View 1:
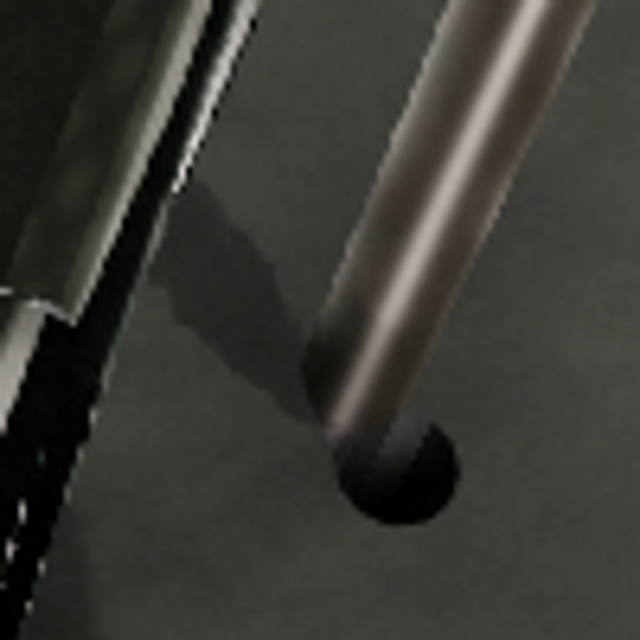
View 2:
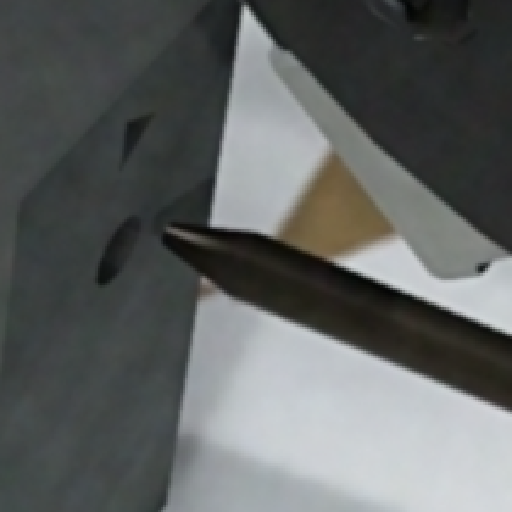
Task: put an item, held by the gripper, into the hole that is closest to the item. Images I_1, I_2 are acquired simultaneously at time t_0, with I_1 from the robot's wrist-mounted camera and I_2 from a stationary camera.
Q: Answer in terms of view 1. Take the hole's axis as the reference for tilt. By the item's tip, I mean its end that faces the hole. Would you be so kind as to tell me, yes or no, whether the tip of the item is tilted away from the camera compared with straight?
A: Yes
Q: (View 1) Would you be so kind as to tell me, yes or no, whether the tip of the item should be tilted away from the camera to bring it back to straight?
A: No
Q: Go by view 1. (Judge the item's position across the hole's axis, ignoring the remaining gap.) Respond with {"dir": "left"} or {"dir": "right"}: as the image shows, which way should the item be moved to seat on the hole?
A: {"dir": "right"}
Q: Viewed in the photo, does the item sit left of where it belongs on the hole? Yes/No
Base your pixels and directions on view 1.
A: Yes
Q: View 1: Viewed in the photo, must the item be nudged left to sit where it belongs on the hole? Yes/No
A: No
